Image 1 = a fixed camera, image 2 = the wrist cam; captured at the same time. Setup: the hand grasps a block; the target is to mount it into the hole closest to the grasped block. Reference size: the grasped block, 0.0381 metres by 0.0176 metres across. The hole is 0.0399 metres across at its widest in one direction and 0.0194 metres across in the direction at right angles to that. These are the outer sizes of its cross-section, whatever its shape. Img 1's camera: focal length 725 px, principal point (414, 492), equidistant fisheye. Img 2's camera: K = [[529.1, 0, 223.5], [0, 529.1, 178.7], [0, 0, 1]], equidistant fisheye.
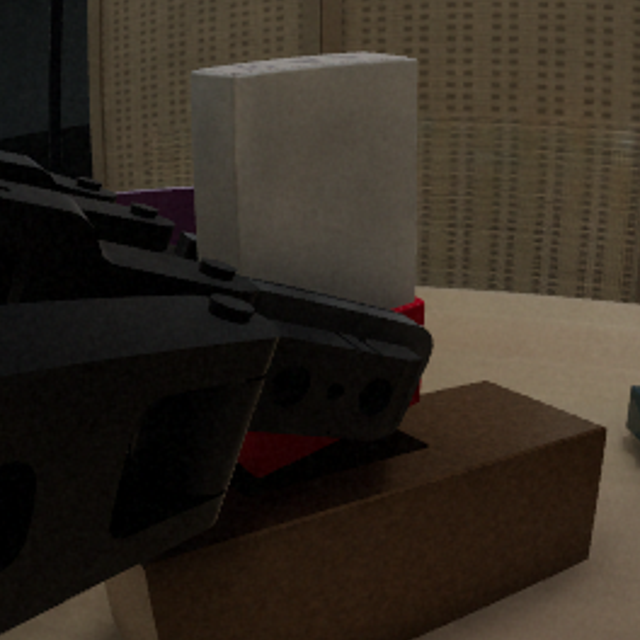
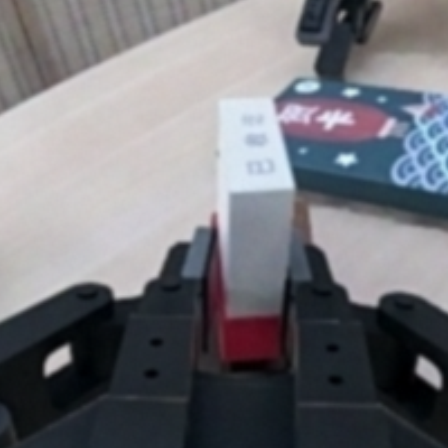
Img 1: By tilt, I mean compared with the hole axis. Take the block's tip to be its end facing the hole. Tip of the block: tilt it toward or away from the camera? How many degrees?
Toward, 14°

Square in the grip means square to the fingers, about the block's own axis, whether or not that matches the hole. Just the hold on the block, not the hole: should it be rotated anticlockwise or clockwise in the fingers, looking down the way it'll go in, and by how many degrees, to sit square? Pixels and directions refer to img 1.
Clockwise, 7°

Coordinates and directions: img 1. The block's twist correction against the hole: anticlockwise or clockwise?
The twist correction is clockwise.

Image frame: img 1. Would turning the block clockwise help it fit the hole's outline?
Yes.
